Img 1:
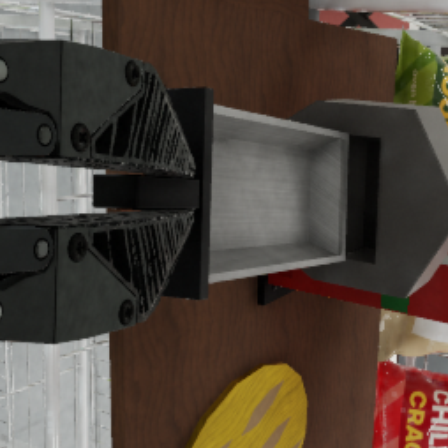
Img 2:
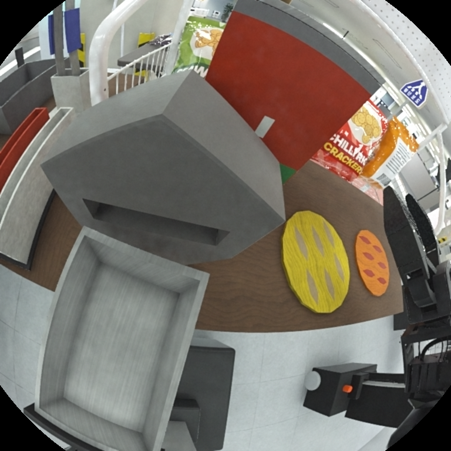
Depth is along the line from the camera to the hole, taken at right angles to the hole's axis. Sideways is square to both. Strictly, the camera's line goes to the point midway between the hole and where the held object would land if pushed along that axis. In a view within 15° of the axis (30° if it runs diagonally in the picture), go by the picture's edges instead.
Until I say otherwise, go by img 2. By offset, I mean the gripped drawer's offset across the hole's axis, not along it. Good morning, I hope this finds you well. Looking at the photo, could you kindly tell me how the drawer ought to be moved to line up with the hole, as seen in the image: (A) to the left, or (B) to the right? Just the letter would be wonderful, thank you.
B
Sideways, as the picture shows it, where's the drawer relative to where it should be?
Too far left
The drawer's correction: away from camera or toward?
Toward the camera.
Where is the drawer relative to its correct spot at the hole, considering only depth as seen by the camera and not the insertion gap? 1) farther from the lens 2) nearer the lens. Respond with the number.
1
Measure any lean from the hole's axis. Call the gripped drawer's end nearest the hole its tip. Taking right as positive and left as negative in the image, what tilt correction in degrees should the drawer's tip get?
-10.0°
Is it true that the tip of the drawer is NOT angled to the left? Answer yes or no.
yes
